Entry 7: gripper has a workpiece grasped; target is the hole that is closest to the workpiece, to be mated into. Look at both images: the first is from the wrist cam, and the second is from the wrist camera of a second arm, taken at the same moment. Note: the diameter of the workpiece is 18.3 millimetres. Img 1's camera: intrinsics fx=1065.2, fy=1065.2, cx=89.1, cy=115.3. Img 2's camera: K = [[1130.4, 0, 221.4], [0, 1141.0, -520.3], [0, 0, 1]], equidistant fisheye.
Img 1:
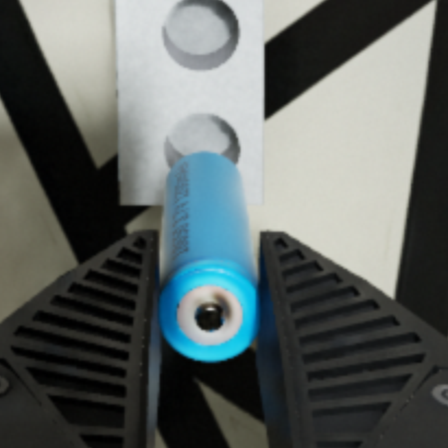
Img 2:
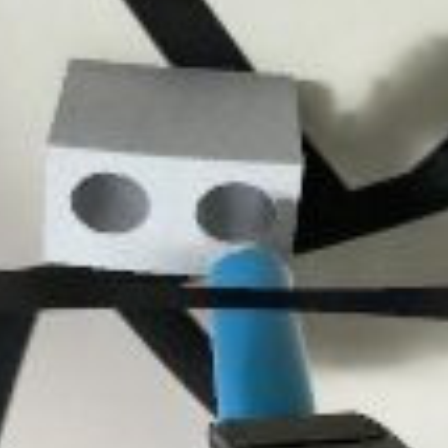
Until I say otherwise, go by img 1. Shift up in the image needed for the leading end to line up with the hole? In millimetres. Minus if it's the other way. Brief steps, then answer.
Leading end at (204, 187), hole at (202, 149)
Gap along the axis ≈ 25.8 mm
Pushed straight in, it lands at (202, 160)
Its miss has a component of 10.6 px down in the image
Scale that way ≈ 3.79 px/mm
Offset = 10.6 / 3.79 = 2.8 mm
Final answer: 2.8
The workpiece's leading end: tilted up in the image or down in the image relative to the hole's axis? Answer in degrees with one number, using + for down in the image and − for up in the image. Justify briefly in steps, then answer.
Leading end at (204, 187)
50 mm back along its center line: (207, 276)
If it were straight, that would be at (208, 261)
The difference has a component of 15.2 px down in the image
At about 5.06 px/mm, that's 15.2 / 5.06 = 3.0 mm
Its tail end leans asin(3.0 / 50) = 3° that way, so its leading end points up in the image
Final answer: -3
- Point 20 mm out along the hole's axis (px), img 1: (203, 169)
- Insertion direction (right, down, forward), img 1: [0.09, -0.21, 0.97]
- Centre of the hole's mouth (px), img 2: (235, 213)
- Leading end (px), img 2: (248, 277)
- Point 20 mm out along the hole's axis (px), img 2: (235, 262)
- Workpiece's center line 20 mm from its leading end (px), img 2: (256, 334)
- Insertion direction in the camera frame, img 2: [0.00, 0.01, 1.00]
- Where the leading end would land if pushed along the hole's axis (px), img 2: (246, 213)
